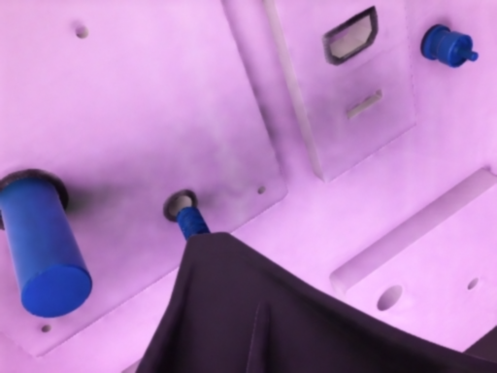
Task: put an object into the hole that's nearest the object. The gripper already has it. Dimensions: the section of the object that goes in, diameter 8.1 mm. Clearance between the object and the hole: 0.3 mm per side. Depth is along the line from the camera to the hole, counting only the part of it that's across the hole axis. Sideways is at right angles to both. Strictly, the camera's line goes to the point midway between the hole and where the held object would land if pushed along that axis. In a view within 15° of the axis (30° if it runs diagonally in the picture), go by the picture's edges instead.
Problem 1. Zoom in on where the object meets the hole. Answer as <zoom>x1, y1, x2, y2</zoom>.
<zoom>130, 180, 230, 280</zoom>
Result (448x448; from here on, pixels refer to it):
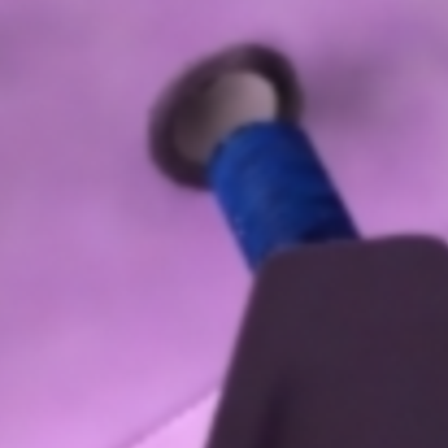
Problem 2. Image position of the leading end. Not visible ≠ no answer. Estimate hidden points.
(259,160)
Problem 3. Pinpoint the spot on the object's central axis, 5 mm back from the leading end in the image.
(279,200)
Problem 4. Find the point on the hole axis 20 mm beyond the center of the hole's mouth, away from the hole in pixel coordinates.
(333,266)
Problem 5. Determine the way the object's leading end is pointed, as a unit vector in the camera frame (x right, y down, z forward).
[-0.38, -0.53, 0.75]
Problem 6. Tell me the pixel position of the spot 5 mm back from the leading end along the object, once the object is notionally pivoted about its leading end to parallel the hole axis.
(285,196)
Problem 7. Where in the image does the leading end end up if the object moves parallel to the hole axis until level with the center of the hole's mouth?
(216,102)
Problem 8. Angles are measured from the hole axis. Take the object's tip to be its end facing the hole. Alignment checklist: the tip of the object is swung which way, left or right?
right
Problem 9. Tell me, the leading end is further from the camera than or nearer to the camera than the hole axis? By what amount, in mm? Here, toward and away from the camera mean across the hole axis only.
nearer, 2.2 mm
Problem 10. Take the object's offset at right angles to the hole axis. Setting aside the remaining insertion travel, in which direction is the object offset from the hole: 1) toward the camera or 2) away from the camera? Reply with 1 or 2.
1
